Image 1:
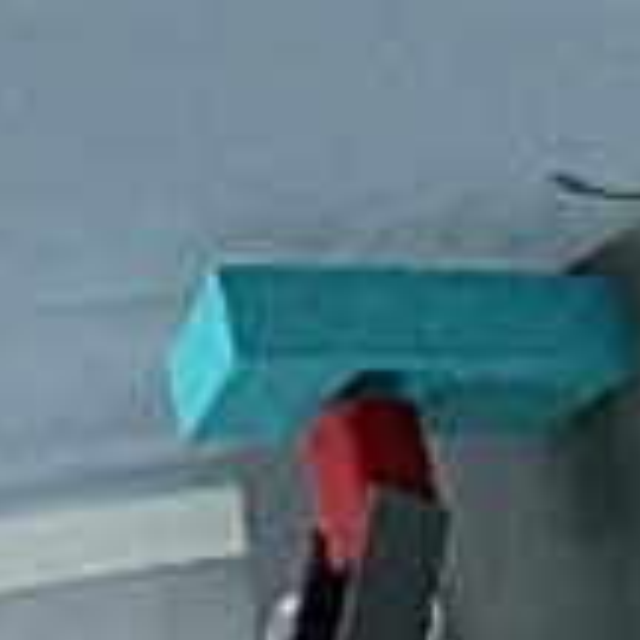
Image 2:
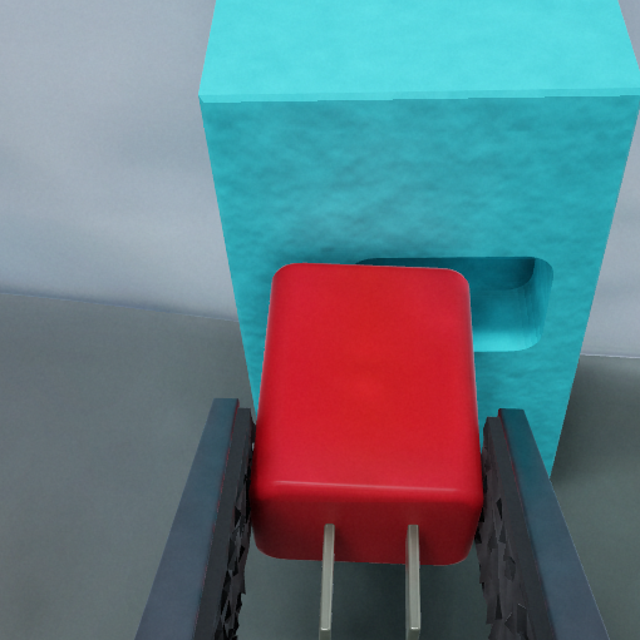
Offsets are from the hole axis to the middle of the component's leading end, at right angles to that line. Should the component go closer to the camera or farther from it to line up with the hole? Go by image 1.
Closer
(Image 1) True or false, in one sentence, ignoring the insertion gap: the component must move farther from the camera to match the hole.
False, it must not move farther from the camera.
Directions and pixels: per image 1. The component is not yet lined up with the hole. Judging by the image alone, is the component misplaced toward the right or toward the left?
Toward the left
